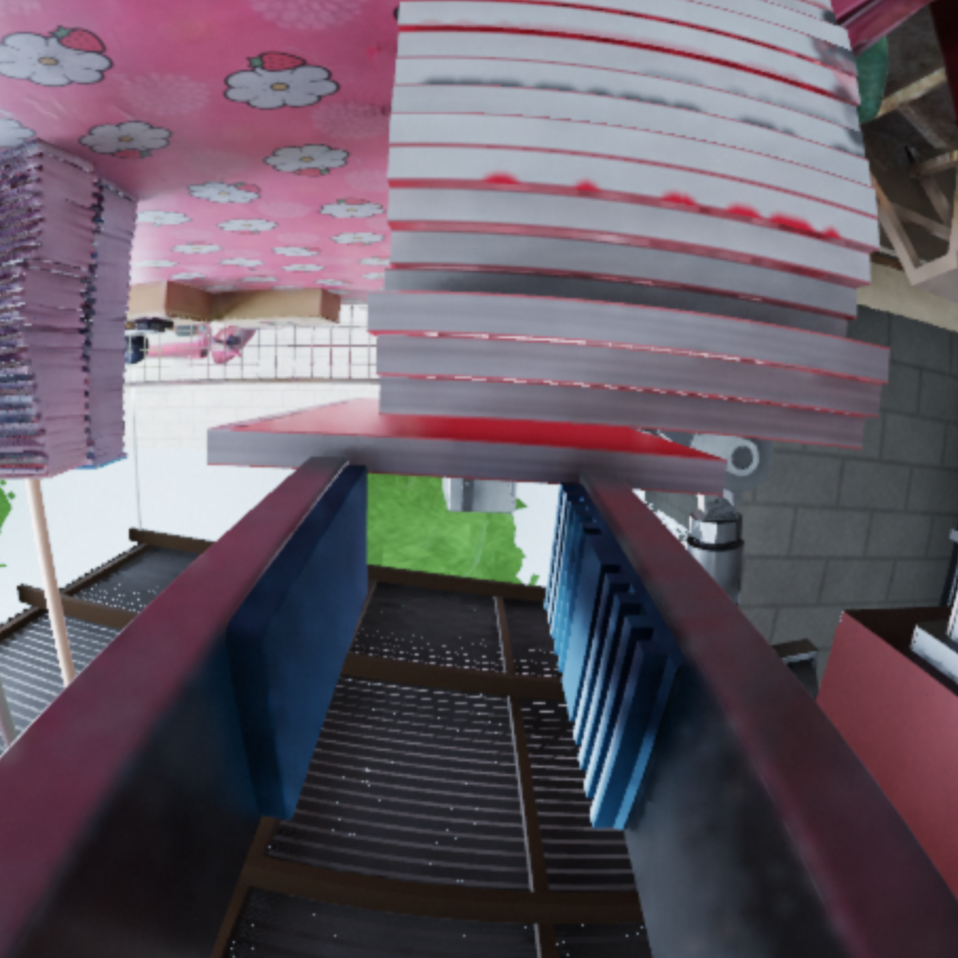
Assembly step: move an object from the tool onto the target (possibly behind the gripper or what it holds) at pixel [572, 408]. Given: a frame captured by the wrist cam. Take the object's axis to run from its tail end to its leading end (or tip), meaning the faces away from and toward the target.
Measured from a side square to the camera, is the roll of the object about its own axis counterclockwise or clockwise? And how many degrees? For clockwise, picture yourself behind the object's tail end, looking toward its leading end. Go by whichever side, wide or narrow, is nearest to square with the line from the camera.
clockwise, 1 deg
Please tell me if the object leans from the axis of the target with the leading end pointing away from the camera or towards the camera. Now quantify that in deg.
0 deg
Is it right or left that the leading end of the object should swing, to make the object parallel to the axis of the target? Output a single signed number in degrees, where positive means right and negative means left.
-1
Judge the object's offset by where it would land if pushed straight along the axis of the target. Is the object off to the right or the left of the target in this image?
The left
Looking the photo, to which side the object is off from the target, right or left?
Left
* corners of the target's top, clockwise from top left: [375, 417], [429, 394], [645, 407], [864, 451]
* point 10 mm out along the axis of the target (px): [570, 447]
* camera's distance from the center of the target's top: 14.9 cm
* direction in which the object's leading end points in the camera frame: [0.05, -0.97, -0.22]
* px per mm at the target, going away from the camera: 0.4
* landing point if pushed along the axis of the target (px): [465, 402]
